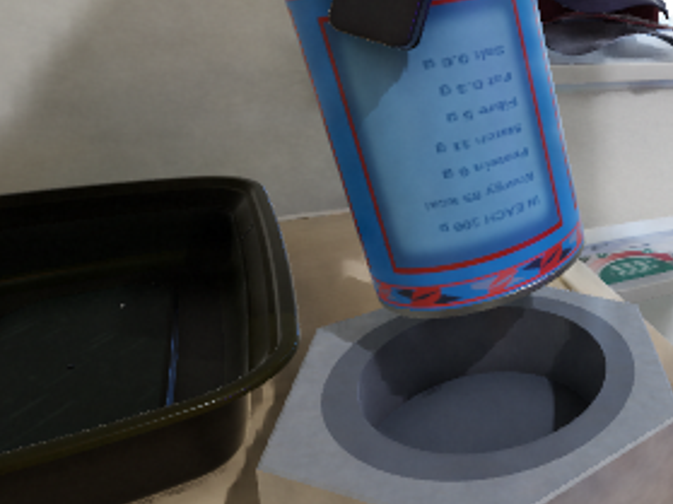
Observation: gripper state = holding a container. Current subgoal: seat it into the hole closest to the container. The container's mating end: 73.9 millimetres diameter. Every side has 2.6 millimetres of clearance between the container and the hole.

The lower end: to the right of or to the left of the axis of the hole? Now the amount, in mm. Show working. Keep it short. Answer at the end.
Lower end at (485,262), hole at (487,367)
Gap along the axis ≈ 24.8 mm
Pushed straight in, it lands at (485,322)
Its miss has a component of 2.0 px to the left
Scale that way ≈ 2.94 px/mm
Offset = 2.0 / 2.94 = 0.7 mm
Final answer: 0.7 mm left
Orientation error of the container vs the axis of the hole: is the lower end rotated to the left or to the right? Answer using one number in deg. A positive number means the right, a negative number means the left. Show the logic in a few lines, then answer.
Lower end at (485,262)
50 mm back along its center line: (451,132)
If it were straight, that would be at (484,130)
The difference has a component of 32.8 px to the left
At about 3.05 px/mm, that's 32.8 / 3.05 = 10.8 mm
Its top leans asin(10.8 / 50) = 12° that way, so its lower end points to the right
Final answer: 12
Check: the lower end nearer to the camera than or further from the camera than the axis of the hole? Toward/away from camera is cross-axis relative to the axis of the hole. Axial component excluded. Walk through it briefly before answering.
Lower end at (485,262), hole at (487,367)
Gap along the axis ≈ 24.8 mm
Pushed straight in, it lands at (485,322)
Its miss has a component of 45.1 px further from the camera
Scale that way ≈ 1.6 px/mm
Offset = 45.1 / 1.6 = 28.2 mm
Final answer: Further
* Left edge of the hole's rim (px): (358,380)
